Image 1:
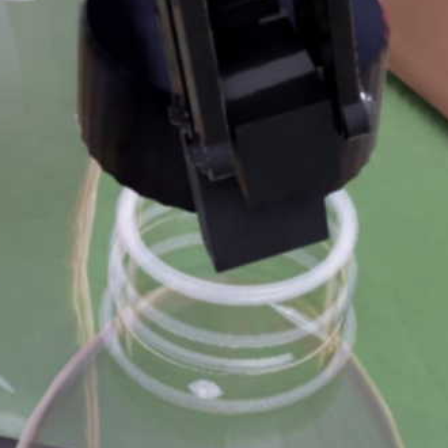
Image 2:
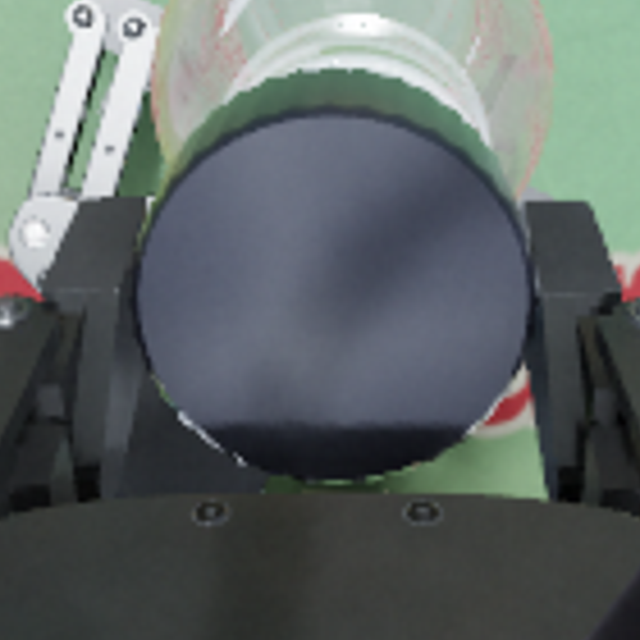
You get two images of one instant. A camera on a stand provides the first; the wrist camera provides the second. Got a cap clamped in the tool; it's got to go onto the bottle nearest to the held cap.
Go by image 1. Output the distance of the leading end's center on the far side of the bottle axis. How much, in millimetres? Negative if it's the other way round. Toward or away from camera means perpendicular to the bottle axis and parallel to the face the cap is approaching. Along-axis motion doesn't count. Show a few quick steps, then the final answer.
Image 1: leading end at (229, 117), bottle at (238, 212)
Image 2: leading end at (335, 248), bottle at (352, 193)
Let g be the gap along the axis, d the offset away from image 1's camera, and s the offset to the right in image 1
s ≈ -2.2 mm
In image 1 it looks 12.5 mm out along the axis: 0.75 g + 0.66 d = 12.5
In image 2 it looks -1.8 mm across the axis (right is positive): -0.95 d + 0.32 s = -1.8
Solving: g = 15.7 mm, d = 1.2 mm
So: 1.2

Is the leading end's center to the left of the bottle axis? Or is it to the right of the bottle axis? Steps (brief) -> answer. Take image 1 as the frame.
Leading end at (229, 117), bottle at (238, 212)
Gap along the axis ≈ 15.7 mm
Pushed straight on, it lands at (222, 205)
Its miss has a component of 16.2 px left
Scale that way ≈ 7.24 px/mm
Offset = 16.2 / 7.24 = 2.2 mm
So: Left

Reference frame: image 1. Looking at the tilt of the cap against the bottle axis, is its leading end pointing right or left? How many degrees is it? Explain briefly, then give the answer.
Leading end at (229, 117)
10 mm back along its center line: (233, 58)
If it were straight, that would be at (234, 58)
The difference has a component of 1.5 px left
At about 7.66 px/mm, that's 1.5 / 7.66 = 0.2 mm
Its tail end leans asin(0.2 / 10) = 1° that way, so its leading end points right
So: 1° right

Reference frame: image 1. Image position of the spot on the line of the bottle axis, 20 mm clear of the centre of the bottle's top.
(248, 99)

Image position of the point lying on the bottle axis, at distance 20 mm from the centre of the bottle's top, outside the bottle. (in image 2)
(352, 244)

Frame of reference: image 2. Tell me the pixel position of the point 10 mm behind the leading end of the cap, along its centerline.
(334, 279)

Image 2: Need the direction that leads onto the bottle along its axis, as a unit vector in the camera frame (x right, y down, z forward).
[-0.05, -0.26, 0.97]

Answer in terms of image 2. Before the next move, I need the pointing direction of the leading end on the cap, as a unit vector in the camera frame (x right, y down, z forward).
[-0.05, -0.27, 0.96]

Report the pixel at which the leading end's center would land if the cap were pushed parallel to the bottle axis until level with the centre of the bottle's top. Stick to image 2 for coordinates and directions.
(337, 207)

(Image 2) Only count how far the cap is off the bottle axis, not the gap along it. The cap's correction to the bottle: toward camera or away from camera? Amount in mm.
Toward camera, 1.8 mm.

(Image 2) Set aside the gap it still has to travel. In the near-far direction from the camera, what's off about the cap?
It's too far from the camera.
